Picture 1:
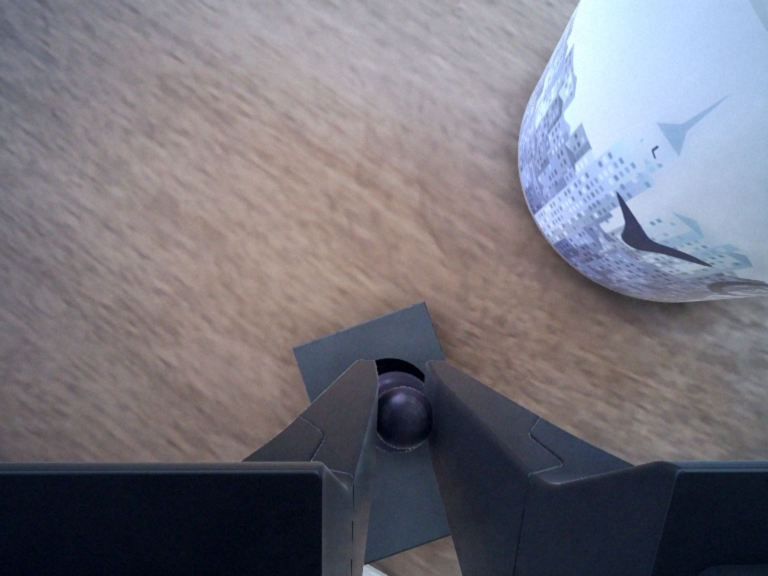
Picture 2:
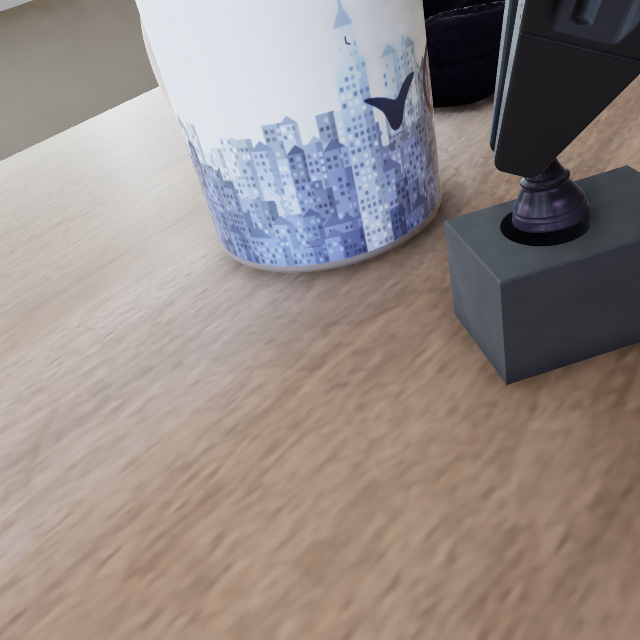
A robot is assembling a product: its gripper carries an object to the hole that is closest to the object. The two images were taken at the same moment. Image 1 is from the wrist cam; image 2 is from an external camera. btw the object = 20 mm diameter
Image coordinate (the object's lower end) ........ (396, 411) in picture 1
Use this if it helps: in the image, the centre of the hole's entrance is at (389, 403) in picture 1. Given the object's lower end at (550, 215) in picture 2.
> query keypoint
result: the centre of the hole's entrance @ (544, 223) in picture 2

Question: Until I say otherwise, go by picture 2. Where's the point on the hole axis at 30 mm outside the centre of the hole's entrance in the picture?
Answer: (542, 115)
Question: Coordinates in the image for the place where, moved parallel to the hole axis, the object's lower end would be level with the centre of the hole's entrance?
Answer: (550, 219)
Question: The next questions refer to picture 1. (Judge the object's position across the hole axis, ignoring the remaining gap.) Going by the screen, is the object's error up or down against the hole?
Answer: The error is down on the screen.
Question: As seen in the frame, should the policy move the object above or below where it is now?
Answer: Above
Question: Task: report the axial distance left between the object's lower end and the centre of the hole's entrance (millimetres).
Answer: 1.3
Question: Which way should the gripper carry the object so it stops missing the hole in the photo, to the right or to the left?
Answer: It should carry it to the left.
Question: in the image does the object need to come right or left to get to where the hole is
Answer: left
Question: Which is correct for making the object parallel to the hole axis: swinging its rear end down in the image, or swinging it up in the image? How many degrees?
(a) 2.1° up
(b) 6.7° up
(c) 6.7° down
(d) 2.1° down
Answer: c
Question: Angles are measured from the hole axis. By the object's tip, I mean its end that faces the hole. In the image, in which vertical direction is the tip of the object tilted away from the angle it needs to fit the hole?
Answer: Down
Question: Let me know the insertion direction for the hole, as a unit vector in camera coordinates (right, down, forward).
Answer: [0.04, 0.08, 1.00]
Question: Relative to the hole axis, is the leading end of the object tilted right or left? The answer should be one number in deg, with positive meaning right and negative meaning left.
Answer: -4.3
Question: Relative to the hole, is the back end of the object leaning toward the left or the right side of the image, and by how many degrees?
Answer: Toward the right side, 4.3 degrees
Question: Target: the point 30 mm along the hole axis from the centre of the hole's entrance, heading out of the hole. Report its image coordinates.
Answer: (385, 426)
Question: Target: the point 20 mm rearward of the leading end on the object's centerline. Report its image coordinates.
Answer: (401, 416)
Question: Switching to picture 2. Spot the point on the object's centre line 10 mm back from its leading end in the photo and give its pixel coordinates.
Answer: (545, 180)
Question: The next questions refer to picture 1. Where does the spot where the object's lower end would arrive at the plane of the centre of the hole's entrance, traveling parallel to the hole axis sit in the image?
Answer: (396, 411)
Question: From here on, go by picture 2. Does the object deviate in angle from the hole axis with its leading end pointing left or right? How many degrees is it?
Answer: 7.2° right
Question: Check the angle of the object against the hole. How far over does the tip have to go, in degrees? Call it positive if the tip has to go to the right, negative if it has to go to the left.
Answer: -7.2°
